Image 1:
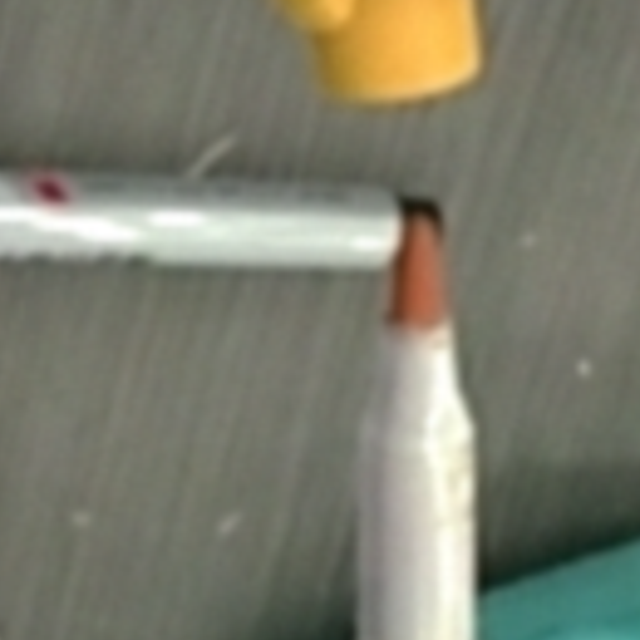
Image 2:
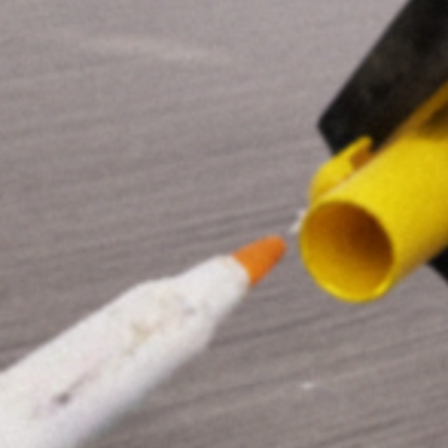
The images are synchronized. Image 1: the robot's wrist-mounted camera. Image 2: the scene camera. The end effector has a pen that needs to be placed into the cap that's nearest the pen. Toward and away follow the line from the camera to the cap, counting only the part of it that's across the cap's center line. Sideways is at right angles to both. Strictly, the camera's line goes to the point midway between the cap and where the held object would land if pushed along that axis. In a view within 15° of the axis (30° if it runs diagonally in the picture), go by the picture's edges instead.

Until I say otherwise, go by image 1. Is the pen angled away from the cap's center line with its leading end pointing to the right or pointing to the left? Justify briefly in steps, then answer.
Leading end at [416, 217]
30 mm back along its center line: [415, 591]
If it were straight, that would be at [471, 594]
The difference has a component of 54.7 px to the left
At about 13.4 px/mm, that's 54.7 / 13.4 = 4.1 mm
Its rear end leans asin(4.1 / 30) = 8° that way, so its leading end points to the right
Answer: Right

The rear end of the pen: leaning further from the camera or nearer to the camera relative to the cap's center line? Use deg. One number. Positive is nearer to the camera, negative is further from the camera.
-2

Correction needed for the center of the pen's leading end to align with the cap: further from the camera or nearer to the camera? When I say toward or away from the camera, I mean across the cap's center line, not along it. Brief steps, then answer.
Image 1: leading end at [416, 217], cap at [398, 77]
Image 2: leading end at [280, 242], cap at [347, 250]
Let g be the gap along the axis, d the offset away from image 1's camera, and s the offset to the right in image 1
s ≈ -0.2 mm
In image 1 it looks 9.3 mm out along the axis: 0.96 g - 0.27 d = 9.3
In image 2 it looks -4.1 mm across the axis (down is positive): 0.97 d + 0.26 s = -4.1
Solving: g = 8.5 mm, d = -4.2 mm
Answer: Further

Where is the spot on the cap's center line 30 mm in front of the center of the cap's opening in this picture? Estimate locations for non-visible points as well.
[455, 468]

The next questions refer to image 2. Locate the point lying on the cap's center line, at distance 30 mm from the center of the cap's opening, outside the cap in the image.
[167, 387]

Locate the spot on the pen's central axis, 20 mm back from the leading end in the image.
[134, 347]

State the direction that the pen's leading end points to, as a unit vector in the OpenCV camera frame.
[0.48, -0.33, 0.81]

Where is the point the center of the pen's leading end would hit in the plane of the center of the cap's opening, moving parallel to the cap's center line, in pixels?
[327, 210]

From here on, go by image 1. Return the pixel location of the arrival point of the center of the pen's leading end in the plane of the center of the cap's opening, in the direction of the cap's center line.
[398, 95]
